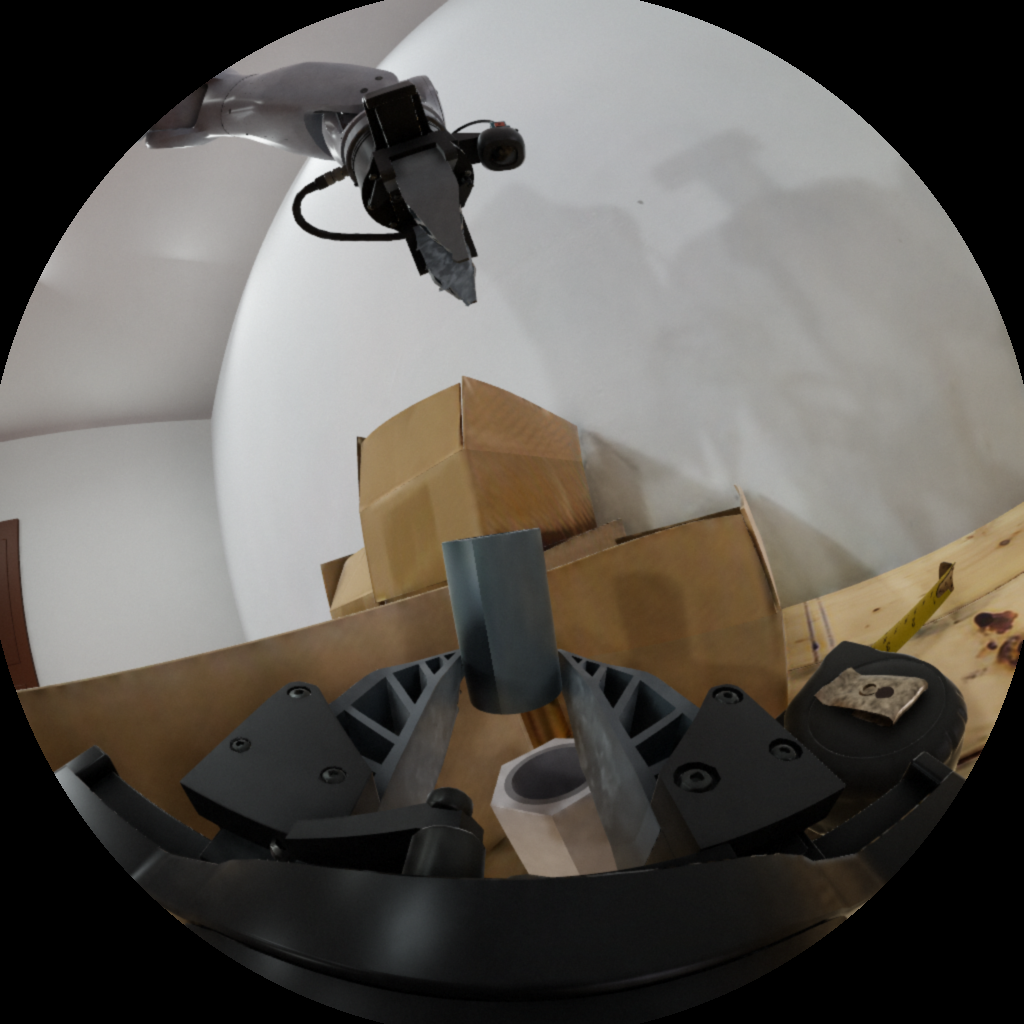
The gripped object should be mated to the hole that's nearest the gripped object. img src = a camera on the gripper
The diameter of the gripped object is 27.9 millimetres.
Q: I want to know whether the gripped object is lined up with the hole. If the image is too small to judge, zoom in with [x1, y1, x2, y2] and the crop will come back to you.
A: [310, 370, 770, 830]
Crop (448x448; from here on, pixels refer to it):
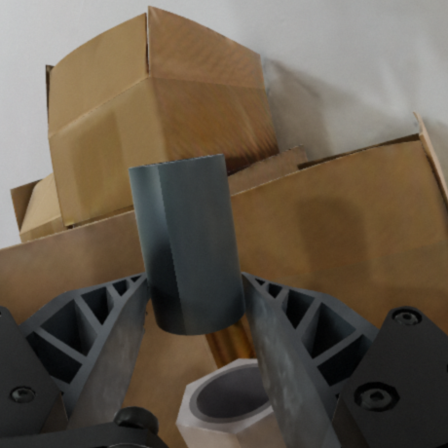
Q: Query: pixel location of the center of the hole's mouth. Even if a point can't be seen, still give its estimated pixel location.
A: (237, 391)
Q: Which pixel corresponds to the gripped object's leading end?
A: (200, 313)
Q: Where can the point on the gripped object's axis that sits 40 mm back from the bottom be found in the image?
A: (180, 188)
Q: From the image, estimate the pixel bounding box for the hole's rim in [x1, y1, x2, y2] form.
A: [196, 367, 279, 418]
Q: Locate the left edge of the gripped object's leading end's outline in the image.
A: (155, 321)
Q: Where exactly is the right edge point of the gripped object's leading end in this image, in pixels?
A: (244, 304)
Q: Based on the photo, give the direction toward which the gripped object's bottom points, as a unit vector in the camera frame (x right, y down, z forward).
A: [0.15, 0.99, -0.04]
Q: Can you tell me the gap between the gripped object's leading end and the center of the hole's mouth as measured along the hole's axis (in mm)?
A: 35.0 mm
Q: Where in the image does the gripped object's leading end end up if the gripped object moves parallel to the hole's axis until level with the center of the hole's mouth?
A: (234, 398)
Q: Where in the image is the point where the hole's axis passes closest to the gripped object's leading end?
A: (204, 308)
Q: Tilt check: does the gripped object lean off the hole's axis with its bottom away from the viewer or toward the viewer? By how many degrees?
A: Away, 6°
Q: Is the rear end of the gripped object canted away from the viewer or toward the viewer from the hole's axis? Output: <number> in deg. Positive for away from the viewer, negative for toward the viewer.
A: -6
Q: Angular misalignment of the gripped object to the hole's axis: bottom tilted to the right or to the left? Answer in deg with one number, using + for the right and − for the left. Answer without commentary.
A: -10
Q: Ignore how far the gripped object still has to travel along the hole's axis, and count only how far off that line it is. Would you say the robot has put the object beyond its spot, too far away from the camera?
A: No
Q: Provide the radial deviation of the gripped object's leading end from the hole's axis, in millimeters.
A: 4.4 mm
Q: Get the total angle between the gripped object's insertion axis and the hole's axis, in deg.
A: 12°
